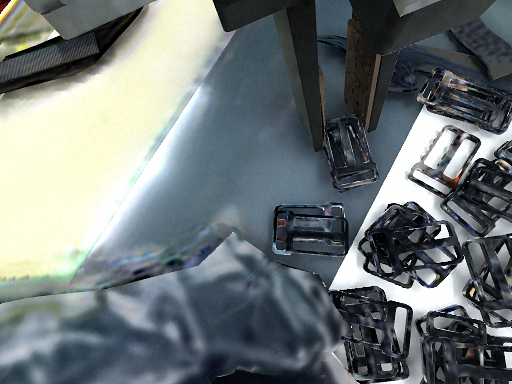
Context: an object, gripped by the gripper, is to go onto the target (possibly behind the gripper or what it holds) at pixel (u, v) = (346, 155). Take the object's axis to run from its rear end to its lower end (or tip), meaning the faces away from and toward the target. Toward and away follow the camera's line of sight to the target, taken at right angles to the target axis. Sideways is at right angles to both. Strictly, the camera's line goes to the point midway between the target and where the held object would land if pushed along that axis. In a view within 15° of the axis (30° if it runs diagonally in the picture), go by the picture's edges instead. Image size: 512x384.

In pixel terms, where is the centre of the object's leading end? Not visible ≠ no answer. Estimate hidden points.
(347, 151)
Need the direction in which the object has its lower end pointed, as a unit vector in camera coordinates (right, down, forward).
[0.16, 0.17, 0.97]
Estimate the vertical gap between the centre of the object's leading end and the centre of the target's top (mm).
5.5 mm
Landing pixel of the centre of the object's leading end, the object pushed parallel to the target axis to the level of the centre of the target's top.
(345, 155)
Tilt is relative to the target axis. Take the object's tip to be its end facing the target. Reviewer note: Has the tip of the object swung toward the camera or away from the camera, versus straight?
The tip has swung 4° away from the camera.
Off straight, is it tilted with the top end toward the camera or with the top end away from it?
Top toward
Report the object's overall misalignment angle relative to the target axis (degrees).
5°
